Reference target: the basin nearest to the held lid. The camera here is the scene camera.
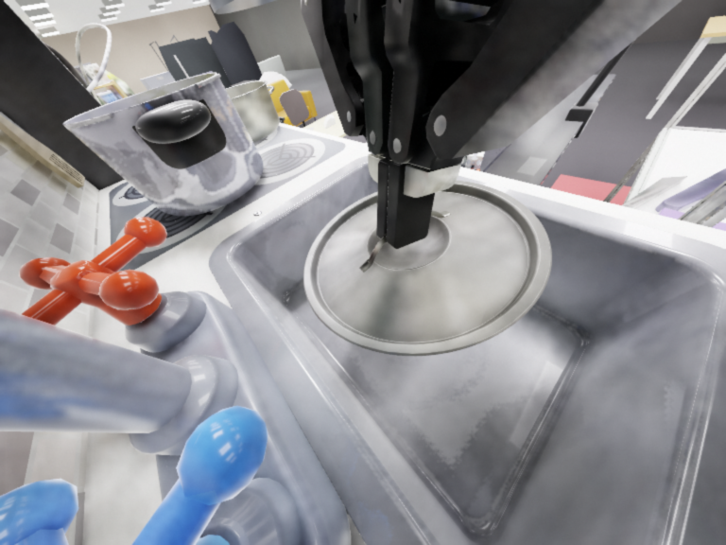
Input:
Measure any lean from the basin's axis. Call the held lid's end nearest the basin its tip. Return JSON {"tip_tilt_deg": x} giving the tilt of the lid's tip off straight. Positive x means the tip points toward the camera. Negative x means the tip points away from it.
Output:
{"tip_tilt_deg": 1.6}

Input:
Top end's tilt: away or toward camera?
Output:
away

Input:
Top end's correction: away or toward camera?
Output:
toward

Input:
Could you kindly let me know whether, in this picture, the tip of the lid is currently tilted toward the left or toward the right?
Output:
The tip is tilted toward the right.

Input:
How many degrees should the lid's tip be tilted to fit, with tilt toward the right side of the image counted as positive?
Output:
-6.3°

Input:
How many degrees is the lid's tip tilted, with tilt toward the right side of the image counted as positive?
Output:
6.3°

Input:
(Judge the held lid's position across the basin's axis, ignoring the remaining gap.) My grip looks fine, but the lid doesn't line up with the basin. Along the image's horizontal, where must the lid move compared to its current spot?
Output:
To the left of it.

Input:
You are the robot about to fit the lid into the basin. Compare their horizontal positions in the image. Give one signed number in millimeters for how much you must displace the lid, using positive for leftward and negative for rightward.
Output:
+2.3 mm

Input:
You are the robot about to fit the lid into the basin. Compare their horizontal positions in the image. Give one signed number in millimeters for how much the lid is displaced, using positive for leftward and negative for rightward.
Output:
-2.3 mm
